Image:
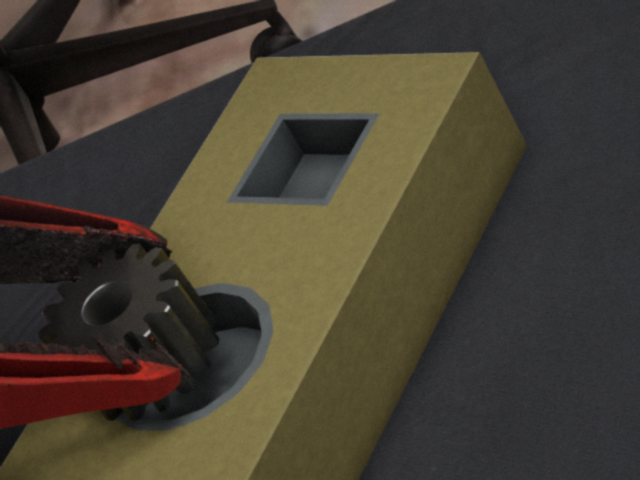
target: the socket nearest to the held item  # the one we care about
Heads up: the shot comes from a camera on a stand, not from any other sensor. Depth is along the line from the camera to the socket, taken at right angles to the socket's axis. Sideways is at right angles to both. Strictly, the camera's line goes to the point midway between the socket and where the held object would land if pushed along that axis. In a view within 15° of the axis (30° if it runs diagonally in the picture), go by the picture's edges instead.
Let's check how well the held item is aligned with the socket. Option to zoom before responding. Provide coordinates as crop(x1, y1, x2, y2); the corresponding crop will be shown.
crop(0, 110, 370, 480)
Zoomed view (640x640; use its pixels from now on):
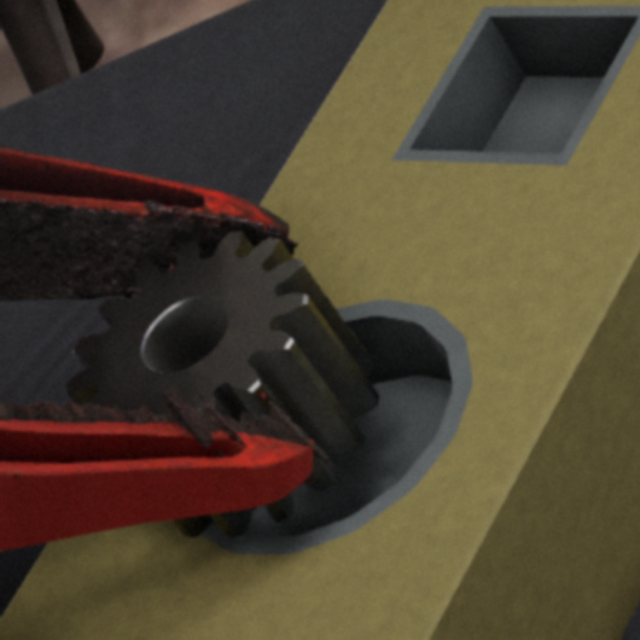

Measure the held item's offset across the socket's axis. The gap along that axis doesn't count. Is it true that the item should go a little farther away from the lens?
No

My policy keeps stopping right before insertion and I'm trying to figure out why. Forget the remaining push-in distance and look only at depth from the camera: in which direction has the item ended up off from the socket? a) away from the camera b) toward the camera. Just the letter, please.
a

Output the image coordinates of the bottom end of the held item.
x=261, y=433

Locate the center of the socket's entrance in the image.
x=323, y=424

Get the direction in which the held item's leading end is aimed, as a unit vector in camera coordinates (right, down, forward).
[0.42, 0.65, 0.63]

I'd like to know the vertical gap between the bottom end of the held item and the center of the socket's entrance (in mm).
0.8

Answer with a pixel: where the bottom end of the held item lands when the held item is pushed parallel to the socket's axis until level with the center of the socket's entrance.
x=264, y=436
